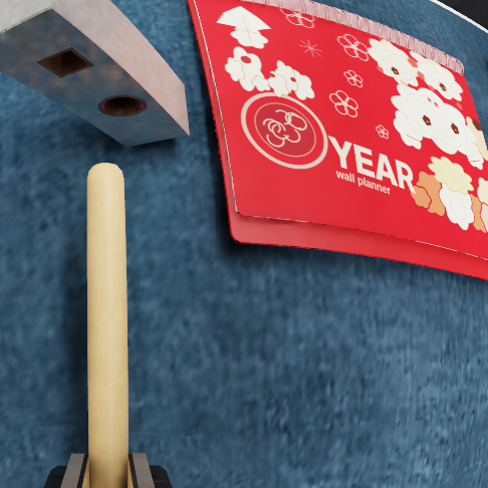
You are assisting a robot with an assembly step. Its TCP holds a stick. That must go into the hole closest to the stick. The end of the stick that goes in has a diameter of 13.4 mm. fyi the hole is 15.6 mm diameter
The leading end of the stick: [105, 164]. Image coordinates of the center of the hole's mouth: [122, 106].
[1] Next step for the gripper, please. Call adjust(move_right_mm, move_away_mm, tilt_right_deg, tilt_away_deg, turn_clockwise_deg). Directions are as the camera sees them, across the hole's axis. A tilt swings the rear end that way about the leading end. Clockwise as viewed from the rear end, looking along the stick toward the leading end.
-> adjust(7.7, 8.8, 1, 0, 0)
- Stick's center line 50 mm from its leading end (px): [107, 297]
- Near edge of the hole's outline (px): [122, 97]
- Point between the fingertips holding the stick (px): [108, 484]
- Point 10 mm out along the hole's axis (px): [123, 127]

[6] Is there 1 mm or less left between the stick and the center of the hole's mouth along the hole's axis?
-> No
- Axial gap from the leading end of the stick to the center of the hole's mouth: 30 mm
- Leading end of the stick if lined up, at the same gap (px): [126, 171]
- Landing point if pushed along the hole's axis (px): [101, 96]
